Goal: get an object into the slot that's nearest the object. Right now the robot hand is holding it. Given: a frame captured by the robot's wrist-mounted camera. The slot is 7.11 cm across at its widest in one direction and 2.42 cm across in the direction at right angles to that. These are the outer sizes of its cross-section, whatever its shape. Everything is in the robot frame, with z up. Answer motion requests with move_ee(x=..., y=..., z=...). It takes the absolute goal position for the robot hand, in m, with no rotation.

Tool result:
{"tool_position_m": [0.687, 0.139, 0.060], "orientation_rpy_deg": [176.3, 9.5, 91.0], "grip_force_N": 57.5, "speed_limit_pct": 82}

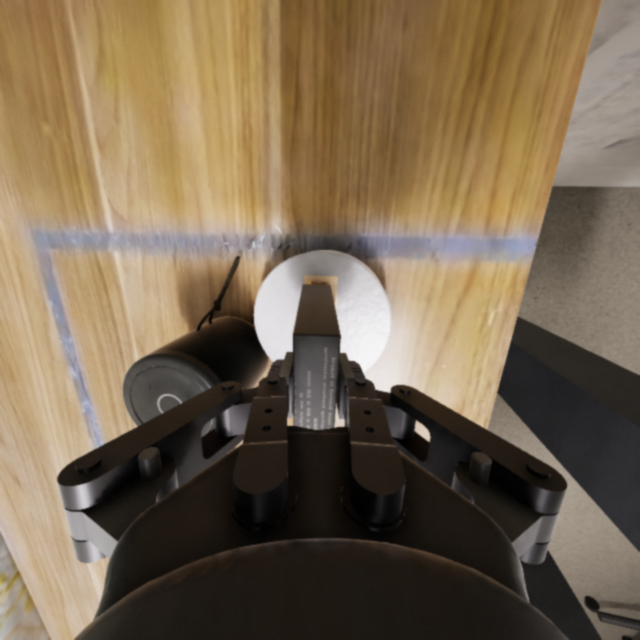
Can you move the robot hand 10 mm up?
move_ee(x=0.687, y=0.139, z=0.070)
